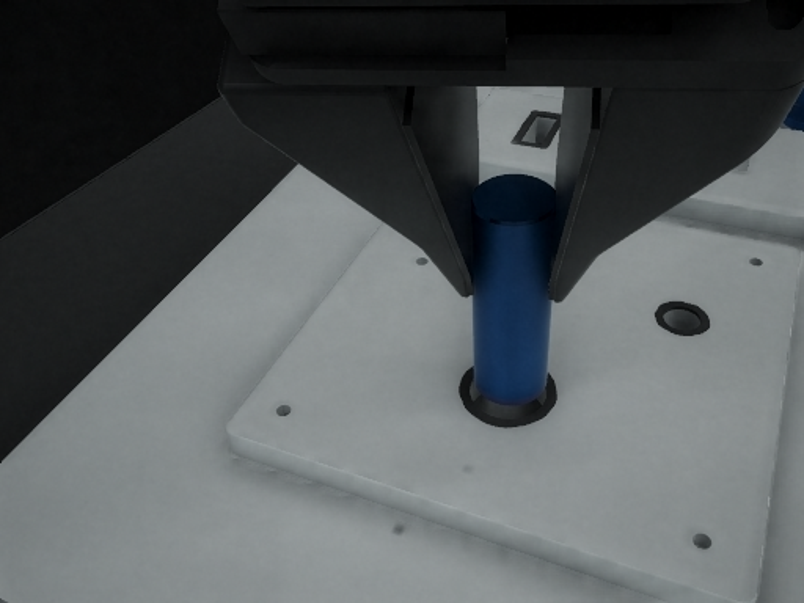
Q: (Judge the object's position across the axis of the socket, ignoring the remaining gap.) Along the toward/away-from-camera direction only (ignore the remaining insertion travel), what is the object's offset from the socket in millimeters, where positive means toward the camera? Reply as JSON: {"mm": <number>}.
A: {"mm": -0.9}

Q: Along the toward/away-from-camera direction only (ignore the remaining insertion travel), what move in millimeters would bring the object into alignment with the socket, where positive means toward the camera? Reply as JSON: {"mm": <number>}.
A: {"mm": 0.9}

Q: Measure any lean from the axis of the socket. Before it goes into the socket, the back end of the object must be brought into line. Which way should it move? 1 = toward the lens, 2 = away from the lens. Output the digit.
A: 2

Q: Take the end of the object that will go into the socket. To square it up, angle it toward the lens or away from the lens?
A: Toward the lens

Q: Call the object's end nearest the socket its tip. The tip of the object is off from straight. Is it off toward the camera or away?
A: away
